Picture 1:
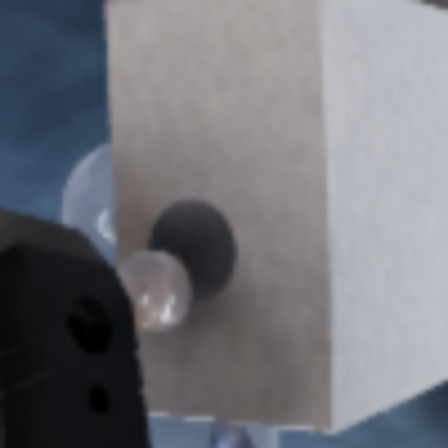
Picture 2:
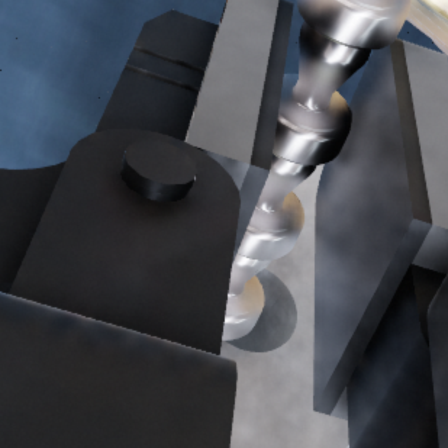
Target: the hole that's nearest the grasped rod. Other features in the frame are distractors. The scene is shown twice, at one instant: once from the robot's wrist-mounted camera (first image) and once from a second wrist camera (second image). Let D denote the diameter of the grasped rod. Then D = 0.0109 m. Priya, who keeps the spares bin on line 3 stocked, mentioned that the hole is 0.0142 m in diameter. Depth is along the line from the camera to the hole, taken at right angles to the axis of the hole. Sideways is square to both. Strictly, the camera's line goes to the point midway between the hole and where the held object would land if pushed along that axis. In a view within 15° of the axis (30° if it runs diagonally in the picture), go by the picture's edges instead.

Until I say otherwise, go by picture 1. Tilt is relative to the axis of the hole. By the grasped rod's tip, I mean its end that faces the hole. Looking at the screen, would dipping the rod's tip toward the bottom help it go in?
No
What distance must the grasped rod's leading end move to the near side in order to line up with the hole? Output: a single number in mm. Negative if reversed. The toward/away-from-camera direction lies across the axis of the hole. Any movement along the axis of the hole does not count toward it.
4
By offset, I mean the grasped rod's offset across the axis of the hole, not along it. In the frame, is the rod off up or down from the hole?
down
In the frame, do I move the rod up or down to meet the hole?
up
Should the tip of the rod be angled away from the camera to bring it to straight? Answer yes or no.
yes
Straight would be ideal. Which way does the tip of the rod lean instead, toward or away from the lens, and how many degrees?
Toward the lens, 6°
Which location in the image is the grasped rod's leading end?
(162, 292)
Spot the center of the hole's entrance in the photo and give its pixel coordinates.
(191, 250)
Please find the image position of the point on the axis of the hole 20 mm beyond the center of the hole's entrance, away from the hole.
(106, 261)
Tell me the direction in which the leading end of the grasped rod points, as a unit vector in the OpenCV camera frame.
[0.72, 0.04, 0.70]
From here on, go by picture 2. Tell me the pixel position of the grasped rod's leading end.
(216, 309)
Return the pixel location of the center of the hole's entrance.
(249, 306)
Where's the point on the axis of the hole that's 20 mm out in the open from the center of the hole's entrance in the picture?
(304, 226)
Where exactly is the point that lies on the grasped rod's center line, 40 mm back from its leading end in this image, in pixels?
(320, 75)
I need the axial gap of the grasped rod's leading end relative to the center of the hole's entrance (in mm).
3 mm
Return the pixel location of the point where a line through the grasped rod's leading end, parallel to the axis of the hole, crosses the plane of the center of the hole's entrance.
(210, 319)
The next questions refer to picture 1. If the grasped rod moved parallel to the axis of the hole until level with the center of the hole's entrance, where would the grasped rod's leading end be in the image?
(172, 290)
